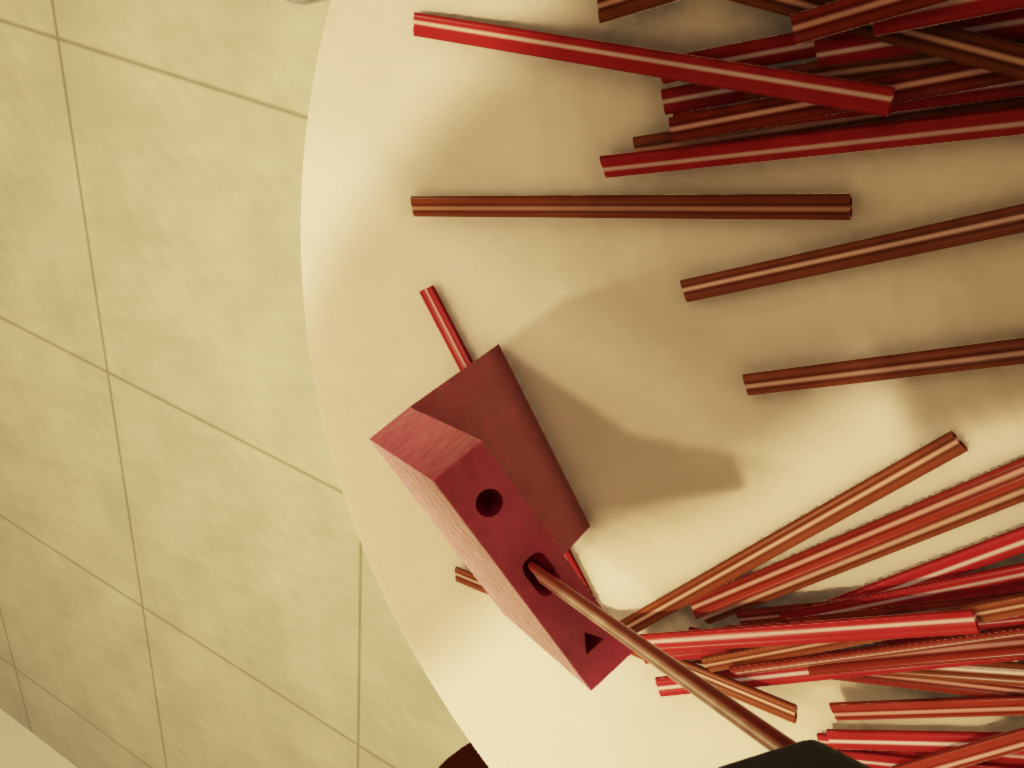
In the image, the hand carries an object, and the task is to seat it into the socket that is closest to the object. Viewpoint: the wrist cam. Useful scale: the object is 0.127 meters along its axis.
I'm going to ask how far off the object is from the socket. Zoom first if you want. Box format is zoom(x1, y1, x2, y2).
zoom(460, 470, 630, 640)
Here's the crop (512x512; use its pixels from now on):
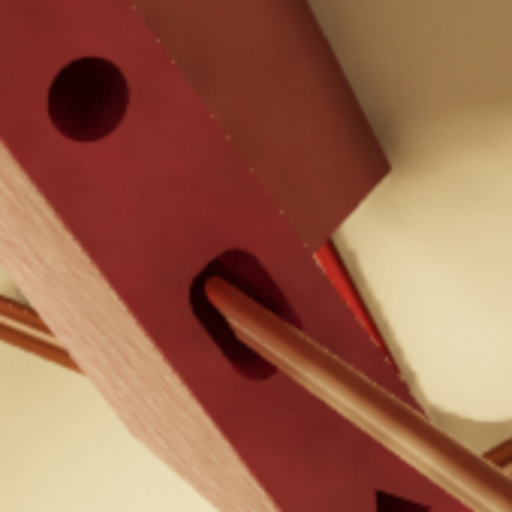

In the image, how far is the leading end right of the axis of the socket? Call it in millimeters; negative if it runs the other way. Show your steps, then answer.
Leading end at (233,310), socket at (246,314)
Gap along the axis ≈ 7.4 mm
Pushed straight in, it lands at (193,282)
Its miss has a component of 54.1 px left
Scale that way ≈ 12.42 px/mm
Offset = 54.1 / 12.42 = 4.4 mm
Answer: -4.4

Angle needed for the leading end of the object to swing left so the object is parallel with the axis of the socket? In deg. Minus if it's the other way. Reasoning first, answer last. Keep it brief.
Leading end at (233,310)
30 mm back along its center line: (384,417)
If it were straight, that would be at (423,446)
The difference has a component of 38.2 px left
At about 14.48 px/mm, that's 38.2 / 14.48 = 2.6 mm
Its rear end leans asin(2.6 / 30) = 5° that way, so its leading end points right
Answer: 5

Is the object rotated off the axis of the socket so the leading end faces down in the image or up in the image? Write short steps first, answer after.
Leading end at (233,310)
30 mm back along its center line: (384,417)
If it were straight, that would be at (423,446)
The difference has a component of 32.8 px up in the image
At about 15.45 px/mm, that's 32.8 / 15.45 = 2.1 mm
Its rear end leans asin(2.1 / 30) = 4° that way, so its leading end points down in the image
Answer: down

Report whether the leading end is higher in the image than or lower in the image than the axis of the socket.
higher

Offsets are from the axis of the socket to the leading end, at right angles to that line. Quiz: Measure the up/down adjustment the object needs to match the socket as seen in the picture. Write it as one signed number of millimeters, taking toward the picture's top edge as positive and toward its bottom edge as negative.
-3.0 mm

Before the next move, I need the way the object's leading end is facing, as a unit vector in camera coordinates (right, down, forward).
[-0.29, -0.04, 0.96]
